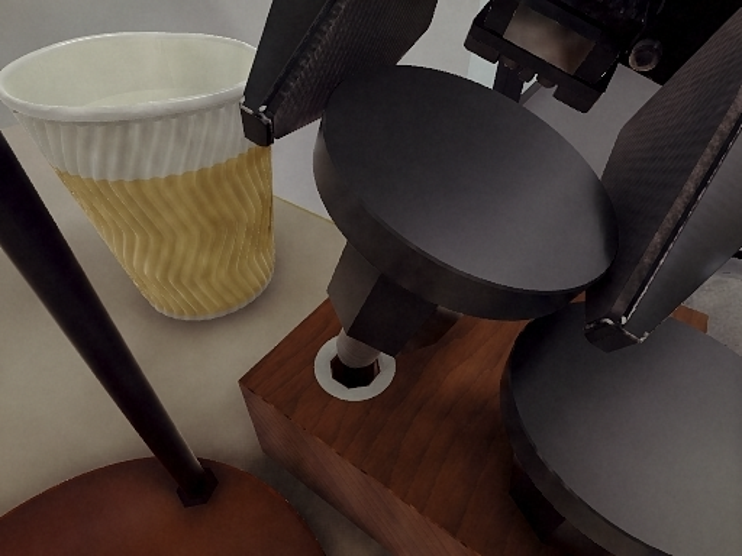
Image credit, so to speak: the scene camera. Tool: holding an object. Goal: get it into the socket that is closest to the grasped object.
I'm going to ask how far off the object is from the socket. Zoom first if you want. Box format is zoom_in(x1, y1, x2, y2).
zoom_in(200, 200, 420, 420)
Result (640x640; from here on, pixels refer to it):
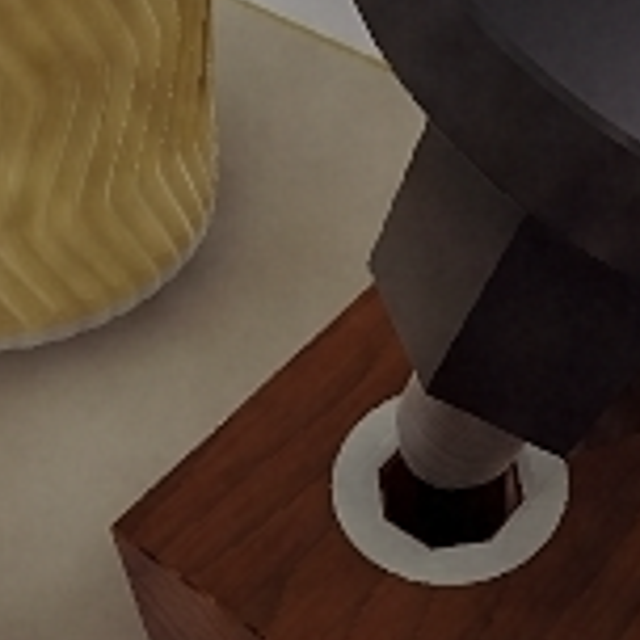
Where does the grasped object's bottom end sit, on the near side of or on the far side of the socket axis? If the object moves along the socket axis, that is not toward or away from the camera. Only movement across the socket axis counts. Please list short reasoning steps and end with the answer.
Leading end at [444, 447], socket at [450, 478]
Gap along the axis ≈ 6.8 mm
Pushed straight in, it lands at [444, 495]
Its miss has a component of 17.7 px to the near side
Scale that way ≈ 9.99 px/mm
Offset = 17.7 / 9.99 = 1.8 mm
=> near side
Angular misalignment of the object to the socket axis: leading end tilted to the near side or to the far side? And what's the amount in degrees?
11° to the far side
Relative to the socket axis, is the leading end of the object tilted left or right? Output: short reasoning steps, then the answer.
Leading end at [444, 447]
30 mm back along its center line: [579, 239]
If it were straight, that would be at [442, 159]
The difference has a component of 134.1 px right
At about 16.15 px/mm, that's 134.1 / 16.15 = 8.3 mm
Its rear end leans asin(8.3 / 30) = 16° that way, so its leading end points left
=> left
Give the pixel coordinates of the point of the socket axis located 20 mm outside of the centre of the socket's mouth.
[450, 319]
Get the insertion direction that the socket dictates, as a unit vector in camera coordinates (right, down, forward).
[-0.03, 0.73, 0.69]
